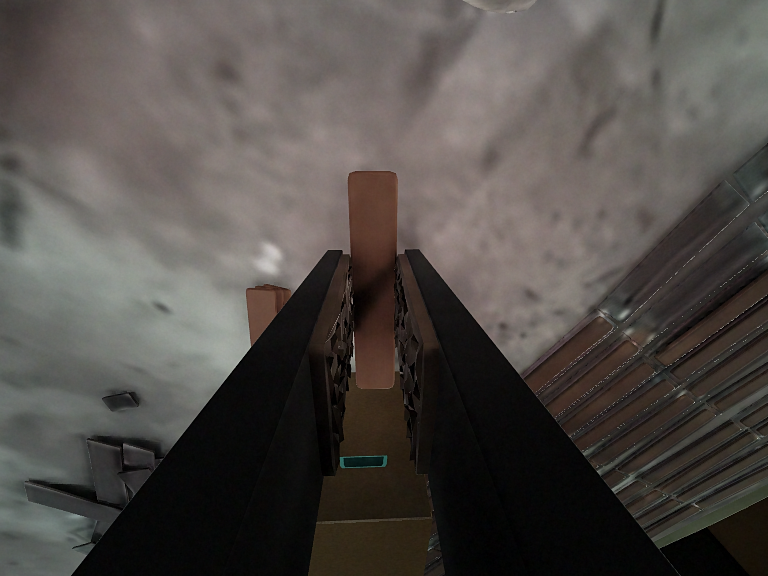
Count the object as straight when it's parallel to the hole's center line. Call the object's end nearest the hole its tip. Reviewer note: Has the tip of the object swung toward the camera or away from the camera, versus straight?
The tip has swung 3.9° toward the camera.

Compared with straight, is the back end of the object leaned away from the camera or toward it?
Away from the camera

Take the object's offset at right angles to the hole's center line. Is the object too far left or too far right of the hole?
right

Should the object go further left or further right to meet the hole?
left

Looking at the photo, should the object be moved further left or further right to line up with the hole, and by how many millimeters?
Further left, 4 mm

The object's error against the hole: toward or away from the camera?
Away
